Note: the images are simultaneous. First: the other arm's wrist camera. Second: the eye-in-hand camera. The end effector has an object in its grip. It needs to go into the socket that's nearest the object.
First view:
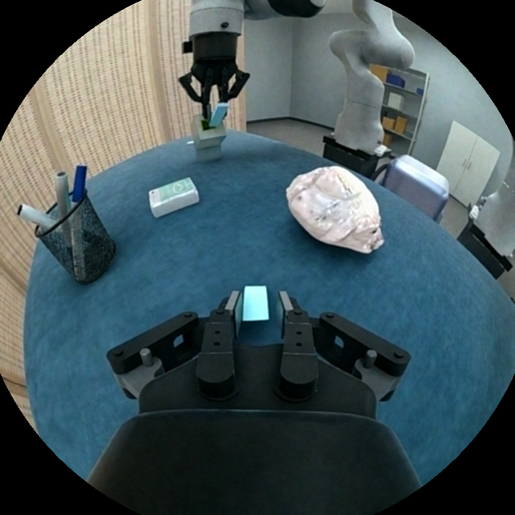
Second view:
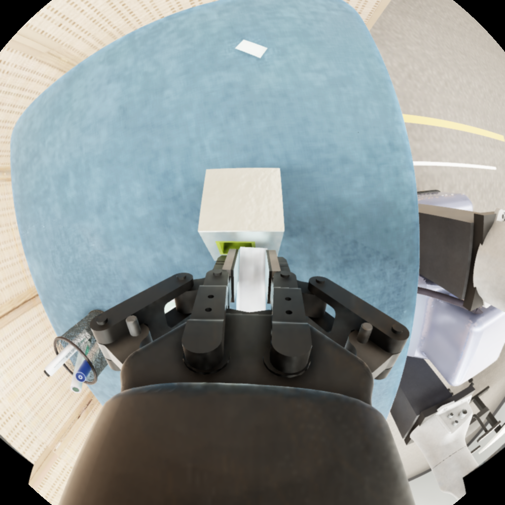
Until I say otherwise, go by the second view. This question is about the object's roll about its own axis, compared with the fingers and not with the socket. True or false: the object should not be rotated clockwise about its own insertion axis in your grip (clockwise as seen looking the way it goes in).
True
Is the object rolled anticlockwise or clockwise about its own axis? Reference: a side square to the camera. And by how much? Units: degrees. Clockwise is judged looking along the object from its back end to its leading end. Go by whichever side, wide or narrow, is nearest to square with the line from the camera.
8° clockwise
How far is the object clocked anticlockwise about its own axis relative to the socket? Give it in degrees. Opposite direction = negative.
-9
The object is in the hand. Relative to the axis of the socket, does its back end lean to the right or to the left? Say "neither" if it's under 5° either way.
neither
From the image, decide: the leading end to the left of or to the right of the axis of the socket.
Right
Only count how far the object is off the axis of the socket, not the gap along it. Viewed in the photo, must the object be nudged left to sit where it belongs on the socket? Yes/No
Yes
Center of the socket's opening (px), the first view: [208, 124]
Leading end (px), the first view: [213, 122]
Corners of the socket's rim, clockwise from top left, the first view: [201, 120], [212, 119], [214, 128], [203, 130]
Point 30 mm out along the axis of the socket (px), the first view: [211, 117]
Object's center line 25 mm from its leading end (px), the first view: [216, 116]
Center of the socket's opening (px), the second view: [236, 248]
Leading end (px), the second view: [251, 250]
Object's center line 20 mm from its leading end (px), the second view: [251, 276]
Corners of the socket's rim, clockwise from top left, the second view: [218, 242], [251, 242], [252, 253], [223, 253]
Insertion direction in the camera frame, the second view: [0.00, -0.94, 0.34]
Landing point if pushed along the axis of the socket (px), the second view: [251, 247]
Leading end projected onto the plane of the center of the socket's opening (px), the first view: [213, 123]
